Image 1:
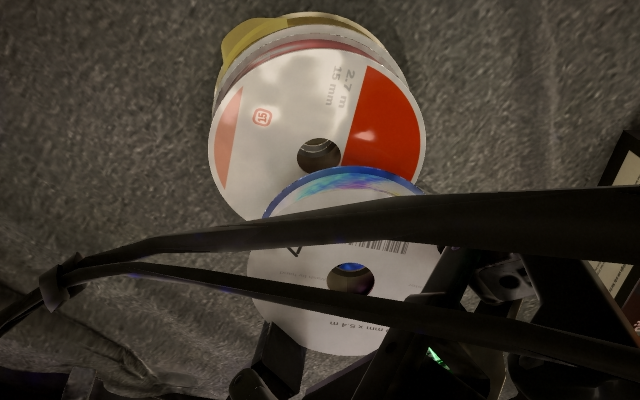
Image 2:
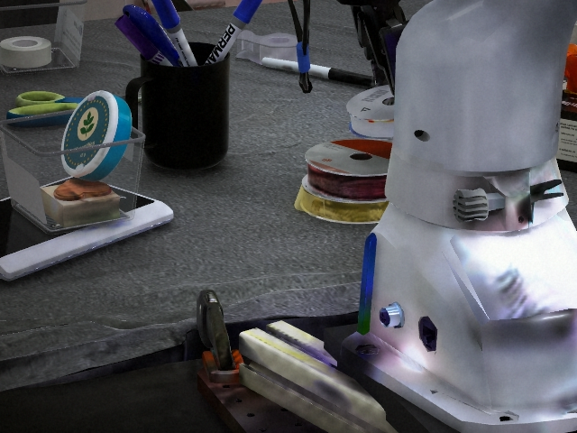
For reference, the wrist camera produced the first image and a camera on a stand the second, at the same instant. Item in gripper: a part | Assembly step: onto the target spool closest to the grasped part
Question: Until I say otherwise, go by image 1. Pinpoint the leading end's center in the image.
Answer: (350, 252)
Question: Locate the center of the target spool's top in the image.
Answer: (318, 158)
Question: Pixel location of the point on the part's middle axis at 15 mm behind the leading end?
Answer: (351, 274)
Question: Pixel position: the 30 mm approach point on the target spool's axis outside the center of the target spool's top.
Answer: (325, 195)
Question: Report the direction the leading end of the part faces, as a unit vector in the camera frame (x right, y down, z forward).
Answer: [0.04, -0.48, 0.87]
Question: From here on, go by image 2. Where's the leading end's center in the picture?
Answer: (395, 121)
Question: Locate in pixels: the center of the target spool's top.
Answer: (361, 156)
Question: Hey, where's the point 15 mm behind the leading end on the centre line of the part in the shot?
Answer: (393, 105)
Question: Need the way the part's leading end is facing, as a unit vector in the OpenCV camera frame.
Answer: [0.15, 0.90, 0.40]
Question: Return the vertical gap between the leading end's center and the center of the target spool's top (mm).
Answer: 34 mm
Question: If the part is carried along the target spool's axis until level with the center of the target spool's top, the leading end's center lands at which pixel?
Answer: (394, 157)
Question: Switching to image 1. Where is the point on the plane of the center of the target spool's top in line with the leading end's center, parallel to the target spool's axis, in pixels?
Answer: (340, 207)
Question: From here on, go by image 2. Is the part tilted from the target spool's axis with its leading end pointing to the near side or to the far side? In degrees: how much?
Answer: Far side, 4 degrees
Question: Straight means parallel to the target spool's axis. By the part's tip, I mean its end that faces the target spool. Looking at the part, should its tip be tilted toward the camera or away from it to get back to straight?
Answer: toward
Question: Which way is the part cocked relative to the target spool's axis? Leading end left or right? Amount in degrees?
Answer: Right, 9 degrees
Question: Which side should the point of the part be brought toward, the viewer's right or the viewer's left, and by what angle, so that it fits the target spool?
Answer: The viewer's left, 9°
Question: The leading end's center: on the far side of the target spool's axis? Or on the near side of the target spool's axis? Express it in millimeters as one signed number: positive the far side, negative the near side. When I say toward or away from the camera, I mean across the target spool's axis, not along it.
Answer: -3
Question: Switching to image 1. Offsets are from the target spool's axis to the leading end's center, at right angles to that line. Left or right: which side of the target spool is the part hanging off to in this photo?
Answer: right
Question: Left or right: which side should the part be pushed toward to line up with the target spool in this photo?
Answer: left
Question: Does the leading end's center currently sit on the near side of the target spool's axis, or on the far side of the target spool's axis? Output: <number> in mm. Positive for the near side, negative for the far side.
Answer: -29
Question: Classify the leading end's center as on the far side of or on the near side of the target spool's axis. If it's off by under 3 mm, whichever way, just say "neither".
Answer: Far side
